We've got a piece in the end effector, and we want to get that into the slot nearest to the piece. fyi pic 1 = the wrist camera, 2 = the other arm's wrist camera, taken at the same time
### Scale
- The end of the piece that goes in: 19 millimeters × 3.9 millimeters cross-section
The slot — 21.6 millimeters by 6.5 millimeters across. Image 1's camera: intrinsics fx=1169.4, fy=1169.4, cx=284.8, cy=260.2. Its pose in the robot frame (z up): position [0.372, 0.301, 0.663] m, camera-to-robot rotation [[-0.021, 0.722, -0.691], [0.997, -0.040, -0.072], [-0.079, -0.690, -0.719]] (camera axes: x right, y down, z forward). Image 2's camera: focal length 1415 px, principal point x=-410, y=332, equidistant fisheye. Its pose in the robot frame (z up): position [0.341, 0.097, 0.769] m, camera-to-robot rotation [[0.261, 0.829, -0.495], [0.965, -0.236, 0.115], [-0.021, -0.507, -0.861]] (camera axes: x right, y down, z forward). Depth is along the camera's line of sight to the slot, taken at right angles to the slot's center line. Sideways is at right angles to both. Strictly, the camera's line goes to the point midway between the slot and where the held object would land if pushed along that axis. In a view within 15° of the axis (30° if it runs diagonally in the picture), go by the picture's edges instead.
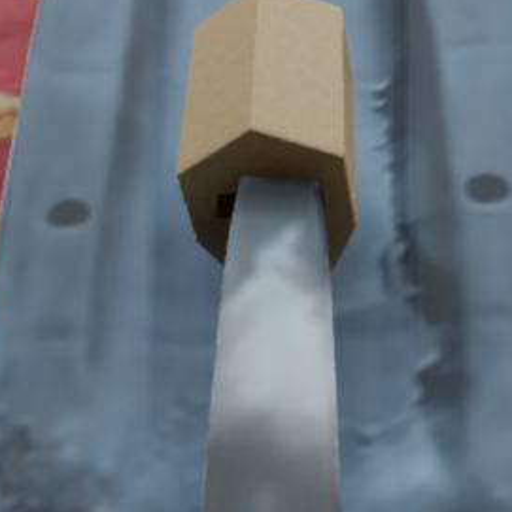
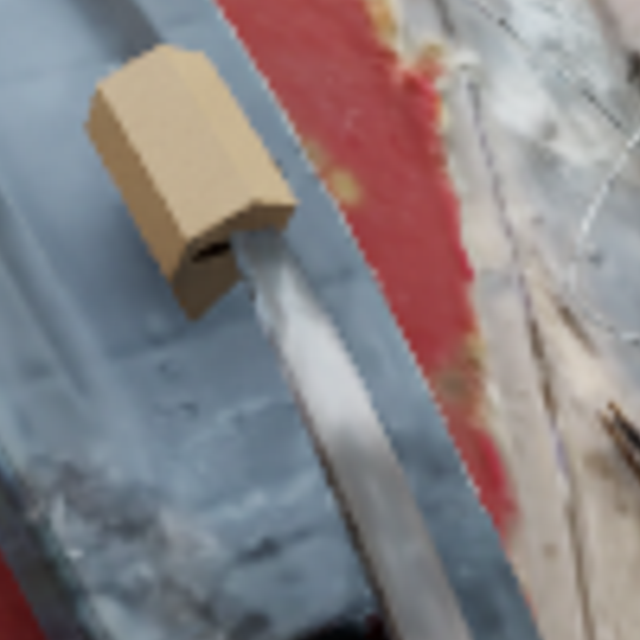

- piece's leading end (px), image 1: x=279, y=182
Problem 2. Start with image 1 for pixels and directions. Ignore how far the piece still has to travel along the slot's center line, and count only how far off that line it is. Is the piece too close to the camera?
Yes.
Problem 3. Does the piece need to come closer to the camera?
No.
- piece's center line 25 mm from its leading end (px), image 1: x=276, y=289
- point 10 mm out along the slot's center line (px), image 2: x=253, y=278
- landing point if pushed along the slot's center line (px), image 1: x=279, y=180
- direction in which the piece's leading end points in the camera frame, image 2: [-0.26, -0.87, 0.41]
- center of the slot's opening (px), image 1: x=267, y=201
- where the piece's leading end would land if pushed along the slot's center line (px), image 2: x=250, y=228
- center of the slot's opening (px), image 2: x=233, y=244
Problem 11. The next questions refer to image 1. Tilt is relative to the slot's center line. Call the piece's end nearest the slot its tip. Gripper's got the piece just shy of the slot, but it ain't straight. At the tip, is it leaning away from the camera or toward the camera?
Toward
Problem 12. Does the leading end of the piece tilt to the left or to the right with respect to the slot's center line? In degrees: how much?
0 deg
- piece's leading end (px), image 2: x=251, y=231
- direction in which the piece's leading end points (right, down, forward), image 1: [0.02, -0.78, 0.62]
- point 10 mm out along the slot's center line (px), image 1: x=266, y=239
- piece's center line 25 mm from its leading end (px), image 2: x=296, y=325
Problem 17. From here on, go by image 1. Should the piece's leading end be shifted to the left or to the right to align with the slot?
left
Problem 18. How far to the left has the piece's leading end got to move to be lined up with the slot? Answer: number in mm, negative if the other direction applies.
2
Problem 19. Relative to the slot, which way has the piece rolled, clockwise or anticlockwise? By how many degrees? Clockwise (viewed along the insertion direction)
16 deg clockwise
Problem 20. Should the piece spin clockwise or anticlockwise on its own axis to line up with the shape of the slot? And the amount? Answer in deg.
16 deg anticlockwise
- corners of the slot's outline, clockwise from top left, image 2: x=199, y=248, x=274, y=224, x=266, y=239, x=192, y=263
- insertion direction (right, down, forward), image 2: [-0.26, -0.83, 0.49]
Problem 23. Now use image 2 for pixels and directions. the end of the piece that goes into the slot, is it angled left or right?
right
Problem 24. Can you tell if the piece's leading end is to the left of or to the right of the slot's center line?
right
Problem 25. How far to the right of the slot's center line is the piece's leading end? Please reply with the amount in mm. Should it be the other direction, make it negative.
5
